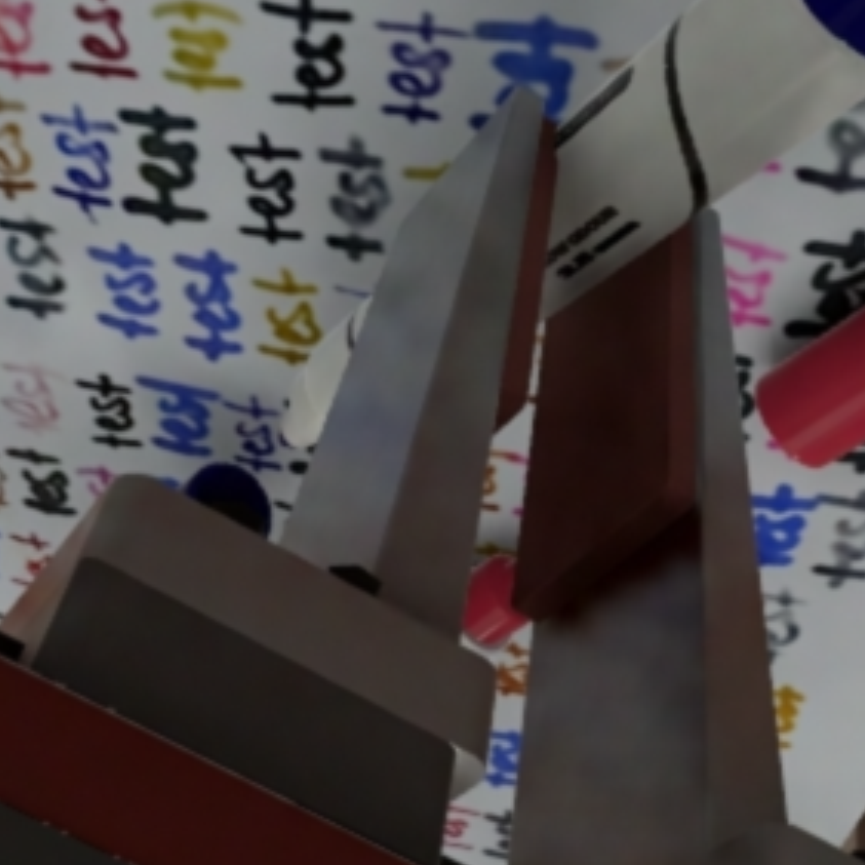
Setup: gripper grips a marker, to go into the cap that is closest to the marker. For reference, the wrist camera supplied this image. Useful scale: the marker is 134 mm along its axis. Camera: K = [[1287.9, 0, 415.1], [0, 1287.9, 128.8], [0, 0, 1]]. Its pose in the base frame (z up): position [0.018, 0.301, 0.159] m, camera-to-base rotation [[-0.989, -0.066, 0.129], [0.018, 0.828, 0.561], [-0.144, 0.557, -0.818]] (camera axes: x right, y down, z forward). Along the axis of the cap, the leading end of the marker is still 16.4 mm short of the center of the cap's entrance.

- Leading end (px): [282, 441]
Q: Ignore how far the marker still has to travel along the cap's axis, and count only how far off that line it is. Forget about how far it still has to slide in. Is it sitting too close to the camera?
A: No
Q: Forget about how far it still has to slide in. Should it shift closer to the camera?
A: Yes
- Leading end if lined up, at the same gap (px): [287, 462]
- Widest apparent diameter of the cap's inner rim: 83 px
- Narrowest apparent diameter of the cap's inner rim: 64 px
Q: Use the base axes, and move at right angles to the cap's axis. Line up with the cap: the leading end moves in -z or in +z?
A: +z
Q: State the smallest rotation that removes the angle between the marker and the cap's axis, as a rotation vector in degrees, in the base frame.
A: [11, -9, -7]
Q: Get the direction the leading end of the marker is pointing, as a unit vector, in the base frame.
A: [0.52, 0.81, -0.27]
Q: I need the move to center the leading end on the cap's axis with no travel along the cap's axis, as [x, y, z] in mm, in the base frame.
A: [-1.4, 1.3, 3.0]
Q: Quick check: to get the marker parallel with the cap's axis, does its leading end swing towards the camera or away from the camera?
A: Towards
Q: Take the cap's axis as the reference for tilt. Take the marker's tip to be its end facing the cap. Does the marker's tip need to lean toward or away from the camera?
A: It needs to lean toward the camera.
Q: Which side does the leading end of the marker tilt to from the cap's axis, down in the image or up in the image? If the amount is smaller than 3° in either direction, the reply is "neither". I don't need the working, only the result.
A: neither
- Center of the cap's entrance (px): [232, 506]
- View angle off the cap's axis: 41°
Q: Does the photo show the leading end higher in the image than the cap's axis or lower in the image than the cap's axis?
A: Higher
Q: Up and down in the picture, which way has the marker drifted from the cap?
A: Up
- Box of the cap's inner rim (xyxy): [196, 468, 267, 546]
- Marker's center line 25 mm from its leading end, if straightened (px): [376, 366]
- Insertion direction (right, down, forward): [-0.61, 0.58, 0.54]
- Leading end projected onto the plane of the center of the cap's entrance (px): [228, 486]
